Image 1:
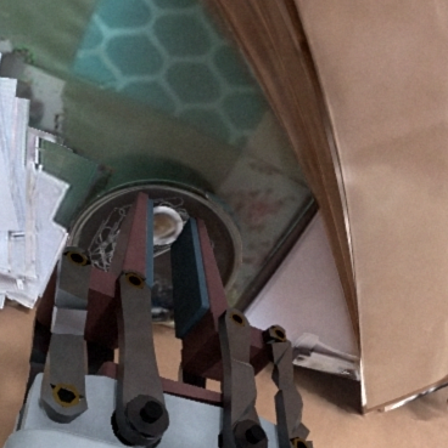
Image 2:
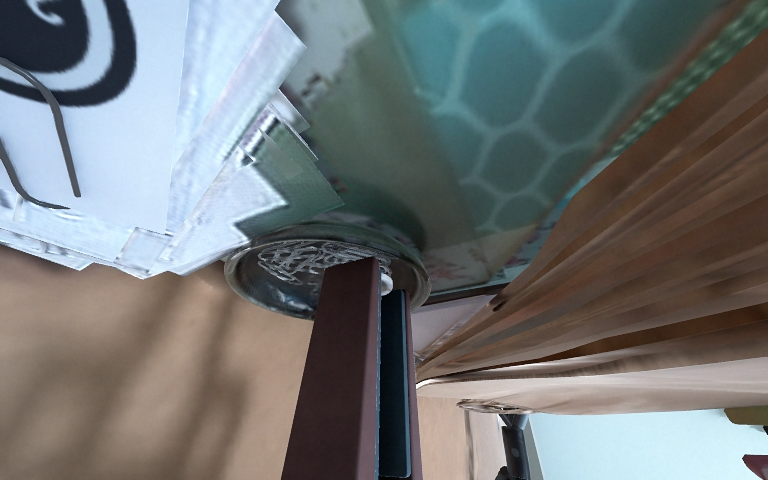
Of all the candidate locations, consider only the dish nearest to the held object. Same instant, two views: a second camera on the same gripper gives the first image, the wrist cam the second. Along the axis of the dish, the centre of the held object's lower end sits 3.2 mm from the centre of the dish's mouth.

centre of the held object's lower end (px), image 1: x=161, y=224
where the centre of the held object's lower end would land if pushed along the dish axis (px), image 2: x=368, y=275

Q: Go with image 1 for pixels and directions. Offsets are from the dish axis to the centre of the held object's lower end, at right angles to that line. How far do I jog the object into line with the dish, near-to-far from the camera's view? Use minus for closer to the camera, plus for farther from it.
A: +25.0 mm

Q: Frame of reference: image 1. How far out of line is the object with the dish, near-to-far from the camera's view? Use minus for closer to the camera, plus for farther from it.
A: -25.0 mm
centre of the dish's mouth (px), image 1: x=154, y=262
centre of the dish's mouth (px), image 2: x=332, y=293
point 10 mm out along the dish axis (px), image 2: x=329, y=313
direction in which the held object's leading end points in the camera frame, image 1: [-0.02, -0.56, 0.83]
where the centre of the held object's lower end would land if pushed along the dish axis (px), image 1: x=160, y=221
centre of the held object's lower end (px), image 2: x=368, y=282
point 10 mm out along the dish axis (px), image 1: x=154, y=275

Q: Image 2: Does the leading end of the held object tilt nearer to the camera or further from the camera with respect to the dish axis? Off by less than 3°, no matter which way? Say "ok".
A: ok
